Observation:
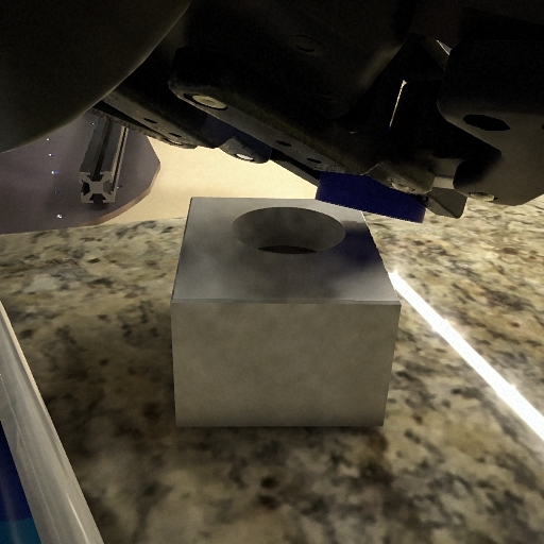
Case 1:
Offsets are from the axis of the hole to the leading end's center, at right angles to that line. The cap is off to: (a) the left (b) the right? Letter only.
b
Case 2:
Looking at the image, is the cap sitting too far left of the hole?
No
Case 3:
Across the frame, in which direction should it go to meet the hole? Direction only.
left
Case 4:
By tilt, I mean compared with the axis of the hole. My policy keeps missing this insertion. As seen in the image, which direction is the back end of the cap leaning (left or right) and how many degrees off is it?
Right, 9 degrees
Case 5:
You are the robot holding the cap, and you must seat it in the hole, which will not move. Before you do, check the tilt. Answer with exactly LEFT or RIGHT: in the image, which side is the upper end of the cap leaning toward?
RIGHT
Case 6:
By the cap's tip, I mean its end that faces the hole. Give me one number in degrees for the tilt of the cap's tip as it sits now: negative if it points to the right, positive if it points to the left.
+9°
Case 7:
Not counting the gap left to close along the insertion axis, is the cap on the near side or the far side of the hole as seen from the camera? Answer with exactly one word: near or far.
near
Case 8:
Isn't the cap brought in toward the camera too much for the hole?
Yes
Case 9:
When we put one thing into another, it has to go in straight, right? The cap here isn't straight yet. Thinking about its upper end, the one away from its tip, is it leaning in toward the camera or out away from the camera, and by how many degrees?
Out away from the camera, 22 degrees.
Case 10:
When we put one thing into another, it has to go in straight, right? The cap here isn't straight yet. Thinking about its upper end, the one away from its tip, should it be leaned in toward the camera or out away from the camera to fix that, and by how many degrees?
In toward the camera, 22 degrees.
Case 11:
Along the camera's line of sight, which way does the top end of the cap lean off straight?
Away from the camera
